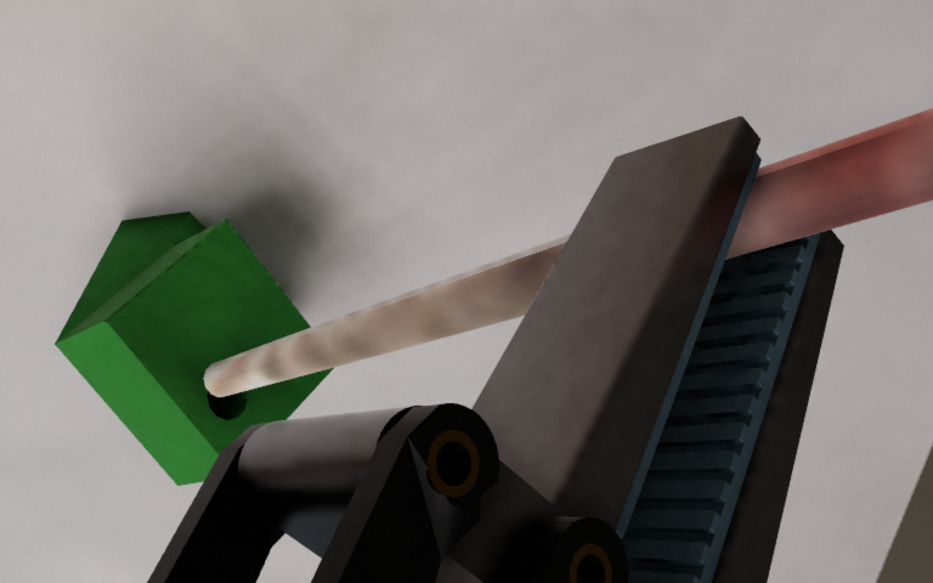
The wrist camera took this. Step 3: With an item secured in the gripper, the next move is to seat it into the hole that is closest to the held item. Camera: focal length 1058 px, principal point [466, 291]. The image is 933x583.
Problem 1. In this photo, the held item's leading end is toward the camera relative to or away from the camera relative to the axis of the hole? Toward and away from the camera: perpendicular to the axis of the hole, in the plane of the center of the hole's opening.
Toward
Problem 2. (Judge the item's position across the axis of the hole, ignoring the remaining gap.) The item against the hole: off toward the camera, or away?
toward the camera
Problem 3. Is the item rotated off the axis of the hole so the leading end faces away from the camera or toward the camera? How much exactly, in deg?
Toward, 1°
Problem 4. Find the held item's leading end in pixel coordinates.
[219, 379]
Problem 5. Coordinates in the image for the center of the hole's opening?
[227, 397]
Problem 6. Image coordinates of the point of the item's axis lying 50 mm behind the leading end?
[341, 341]
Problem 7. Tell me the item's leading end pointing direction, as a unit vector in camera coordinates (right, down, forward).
[-0.67, 0.22, 0.71]
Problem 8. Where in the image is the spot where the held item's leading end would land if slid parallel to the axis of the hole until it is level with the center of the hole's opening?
[208, 383]
